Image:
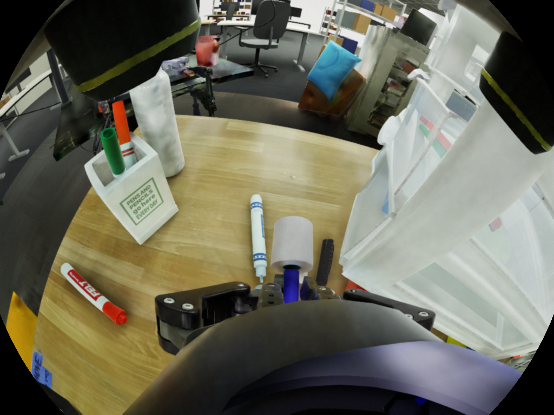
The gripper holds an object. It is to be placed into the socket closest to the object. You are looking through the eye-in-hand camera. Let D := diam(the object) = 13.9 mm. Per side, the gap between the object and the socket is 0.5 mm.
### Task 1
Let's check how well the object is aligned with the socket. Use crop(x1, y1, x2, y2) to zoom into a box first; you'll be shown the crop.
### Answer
crop(240, 240, 340, 340)
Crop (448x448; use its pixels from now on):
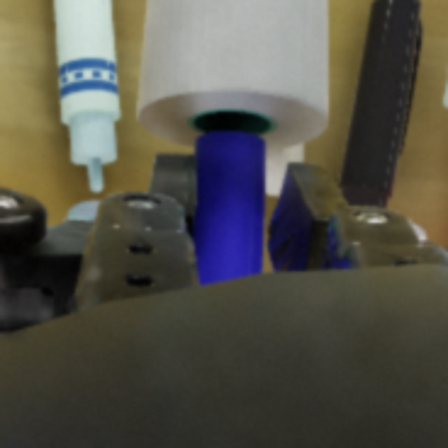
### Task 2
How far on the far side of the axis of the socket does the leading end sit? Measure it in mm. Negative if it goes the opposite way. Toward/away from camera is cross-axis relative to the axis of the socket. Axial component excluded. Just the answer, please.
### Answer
3.4
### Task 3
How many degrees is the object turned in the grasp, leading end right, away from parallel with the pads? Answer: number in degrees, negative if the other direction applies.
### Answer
-1
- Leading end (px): [230, 141]
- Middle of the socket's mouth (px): [232, 124]
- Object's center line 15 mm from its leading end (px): [226, 216]
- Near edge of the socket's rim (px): [232, 111]
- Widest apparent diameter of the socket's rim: 78 px
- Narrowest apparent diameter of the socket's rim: 25 px
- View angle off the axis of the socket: 71°
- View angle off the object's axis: 72°
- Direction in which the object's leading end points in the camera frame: [0.07, -0.81, 0.58]
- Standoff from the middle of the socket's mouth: 2.4 mm
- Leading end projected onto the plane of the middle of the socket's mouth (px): [231, 129]
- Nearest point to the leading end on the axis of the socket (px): [231, 136]
